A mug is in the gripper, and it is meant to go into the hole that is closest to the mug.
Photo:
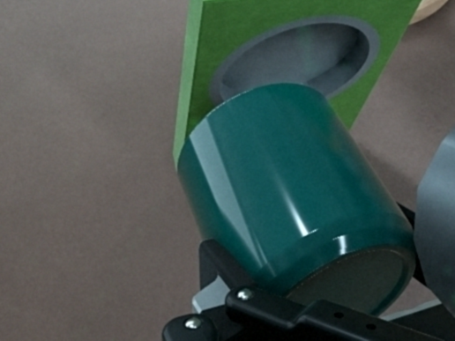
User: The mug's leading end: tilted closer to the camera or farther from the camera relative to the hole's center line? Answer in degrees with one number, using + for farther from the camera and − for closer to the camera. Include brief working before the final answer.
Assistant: If it were straight, the mug would be seen about 67° from end-on
It's seen about 53° from end-on
Its rear end leans 67 - 53 = 14° closer to the camera, so its leading end points farther from the camera
Final answer: 14

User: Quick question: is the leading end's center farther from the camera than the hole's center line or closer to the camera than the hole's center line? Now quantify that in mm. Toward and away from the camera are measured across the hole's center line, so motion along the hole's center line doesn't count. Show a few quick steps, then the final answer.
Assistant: Leading end at (257, 146), hole at (295, 71)
Gap along the axis ≈ 37.5 mm
Pushed straight in, it lands at (235, 74)
Its miss has a component of 17.5 px closer to the camera
Scale that way ≈ 1.04 px/mm
Offset = 17.5 / 1.04 = 16.8 mm
Final answer: Closer, 16.8 mm

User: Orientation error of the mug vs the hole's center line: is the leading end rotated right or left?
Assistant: Left
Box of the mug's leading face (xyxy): [176, 81, 332, 204]
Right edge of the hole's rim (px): (369, 46)
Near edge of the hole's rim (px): (285, 30)
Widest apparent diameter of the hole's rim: 157 px
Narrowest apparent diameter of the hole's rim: 76 px
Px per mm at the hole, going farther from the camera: 1.0
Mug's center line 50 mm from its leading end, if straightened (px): (293, 263)
